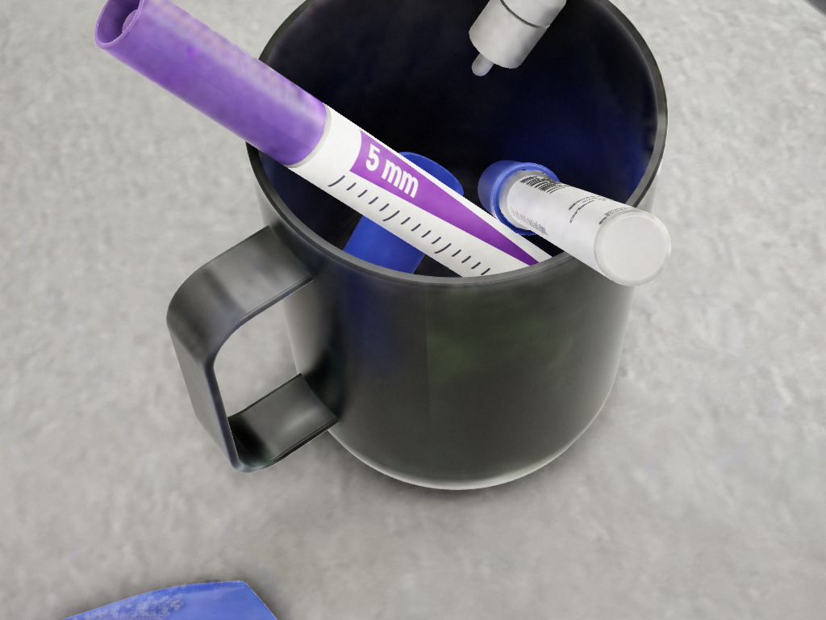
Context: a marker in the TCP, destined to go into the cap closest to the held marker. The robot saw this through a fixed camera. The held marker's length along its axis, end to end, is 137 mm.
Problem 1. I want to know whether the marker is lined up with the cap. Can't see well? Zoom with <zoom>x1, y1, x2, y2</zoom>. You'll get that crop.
<zoom>310, 0, 590, 280</zoom>
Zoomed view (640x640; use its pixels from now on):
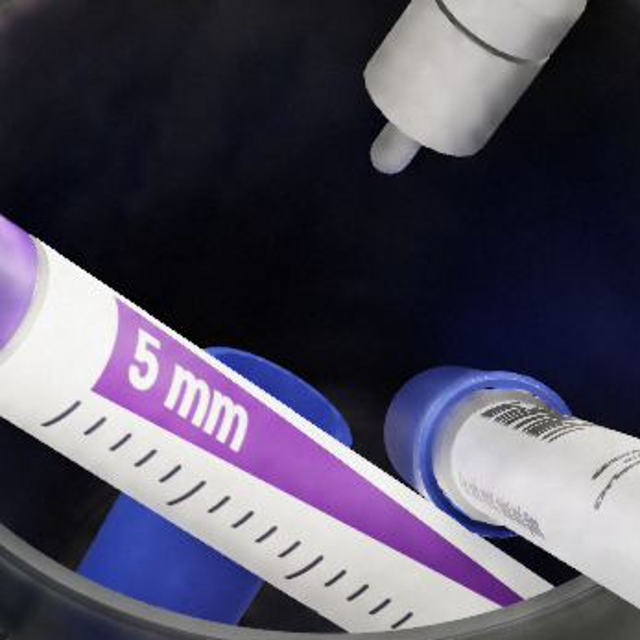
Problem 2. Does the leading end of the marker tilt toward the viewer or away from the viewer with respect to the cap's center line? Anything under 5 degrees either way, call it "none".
away
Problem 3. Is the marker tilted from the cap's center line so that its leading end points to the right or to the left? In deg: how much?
left, 5 degrees
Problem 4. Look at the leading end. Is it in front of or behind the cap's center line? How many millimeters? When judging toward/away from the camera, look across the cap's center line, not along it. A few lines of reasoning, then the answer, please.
Leading end at [379, 167], cap at [274, 398]
Gap along the axis ≈ 23.4 mm
Pushed straight in, it lands at [259, 372]
Its miss has a component of 14.4 px away from the viewer
Scale that way ≈ 3.83 px/mm
Offset = 14.4 / 3.83 = 3.8 mm
Answer: behind, 3.8 mm
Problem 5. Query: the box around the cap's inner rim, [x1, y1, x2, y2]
[207, 353, 341, 444]
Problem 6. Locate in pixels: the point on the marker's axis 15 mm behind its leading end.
[466, 48]
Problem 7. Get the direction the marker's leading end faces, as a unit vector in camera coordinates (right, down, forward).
[-0.50, 0.63, 0.60]
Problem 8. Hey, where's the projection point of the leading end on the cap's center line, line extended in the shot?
[396, 192]
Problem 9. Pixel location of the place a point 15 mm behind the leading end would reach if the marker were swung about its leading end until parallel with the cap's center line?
[461, 30]
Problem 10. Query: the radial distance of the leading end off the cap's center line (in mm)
4.5 mm
